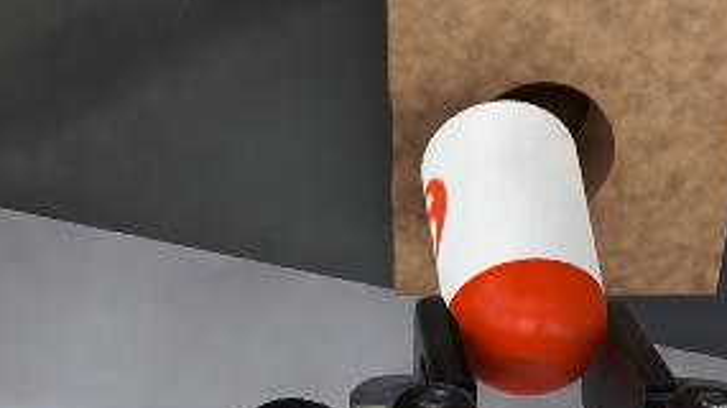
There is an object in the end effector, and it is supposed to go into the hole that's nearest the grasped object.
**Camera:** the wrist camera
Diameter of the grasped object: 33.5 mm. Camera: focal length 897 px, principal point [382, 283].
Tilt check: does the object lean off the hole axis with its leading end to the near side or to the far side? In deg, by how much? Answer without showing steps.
Near side, 15 degrees
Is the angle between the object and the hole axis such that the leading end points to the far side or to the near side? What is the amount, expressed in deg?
Near side, 15 degrees
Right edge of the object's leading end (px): [571, 141]
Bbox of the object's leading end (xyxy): [423, 96, 571, 215]
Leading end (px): [497, 159]
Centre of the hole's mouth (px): [538, 155]
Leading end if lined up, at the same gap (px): [543, 171]
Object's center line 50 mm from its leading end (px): [528, 330]
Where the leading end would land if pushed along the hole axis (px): [494, 143]
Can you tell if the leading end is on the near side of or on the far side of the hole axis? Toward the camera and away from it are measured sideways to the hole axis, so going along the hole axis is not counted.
Near side
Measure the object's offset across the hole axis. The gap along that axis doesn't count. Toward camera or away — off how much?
5.4 mm toward the camera.
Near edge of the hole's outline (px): [522, 84]
